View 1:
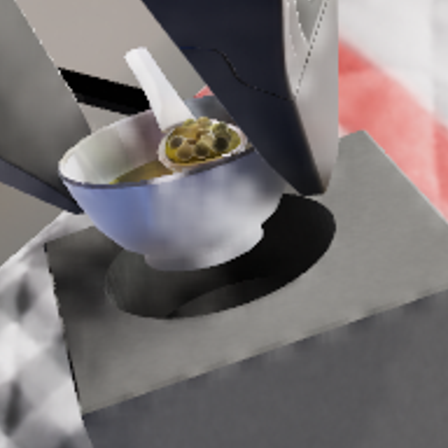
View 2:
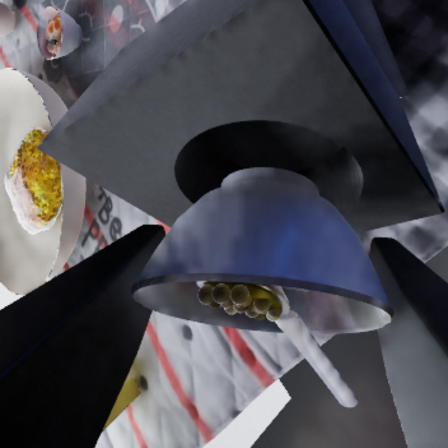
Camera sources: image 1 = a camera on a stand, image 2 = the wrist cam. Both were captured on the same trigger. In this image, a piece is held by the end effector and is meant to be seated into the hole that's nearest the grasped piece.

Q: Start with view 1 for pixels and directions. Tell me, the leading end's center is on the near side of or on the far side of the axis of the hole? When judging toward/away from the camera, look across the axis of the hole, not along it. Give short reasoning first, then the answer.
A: View 1: leading end at (203, 244), hole at (217, 252)
View 2: leading end at (269, 192), hole at (267, 186)
Let g be the gap along the axis, d the offset away from view 1's camera, and s the offset to the right in view 1
s ≈ -1.8 mm
In view 1 it looks 2.0 mm out along the axis: 0.89 g + 0.45 d = 2.0
In view 2 it looks 0.6 mm across the axis (right is positive): 0.57 d - 0.82 s = 0.6
Solving: g = 3.0 mm, d = -1.5 mm
Final answer: Near side

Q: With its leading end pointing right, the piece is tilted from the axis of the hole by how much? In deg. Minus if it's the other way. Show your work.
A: Leading end at (203, 244)
20 mm back along its center line: (175, 136)
If it were straight, that would be at (170, 142)
The difference has a component of 7.0 px right
At about 6.06 px/mm, that's 7.0 / 6.06 = 1.2 mm
Its rear end leans asin(1.2 / 20) = 3° that way, so its leading end points left
Final answer: -3

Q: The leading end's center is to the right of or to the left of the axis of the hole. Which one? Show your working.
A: Leading end at (203, 244), hole at (217, 252)
Gap along the axis ≈ 3.0 mm
Pushed straight in, it lands at (208, 259)
Its miss has a component of 10.7 px left
Scale that way ≈ 5.81 px/mm
Offset = 10.7 / 5.81 = 1.8 mm
Final answer: Left

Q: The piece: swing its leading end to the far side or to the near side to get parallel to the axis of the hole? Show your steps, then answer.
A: Leading end at (203, 244)
20 mm back along its center line: (175, 136)
If it were straight, that would be at (170, 142)
The difference has a component of 3.8 px to the far side
At about 2.23 px/mm, that's 3.8 / 2.23 = 1.7 mm
Its rear end leans asin(1.7 / 20) = 5° that way, so its leading end points to the near side
Final answer: Far side

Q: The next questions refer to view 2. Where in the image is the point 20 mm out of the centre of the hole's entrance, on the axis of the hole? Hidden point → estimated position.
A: (258, 291)

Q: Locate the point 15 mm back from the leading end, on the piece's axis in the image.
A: (263, 276)

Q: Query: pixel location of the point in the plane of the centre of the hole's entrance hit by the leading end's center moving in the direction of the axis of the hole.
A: (270, 180)
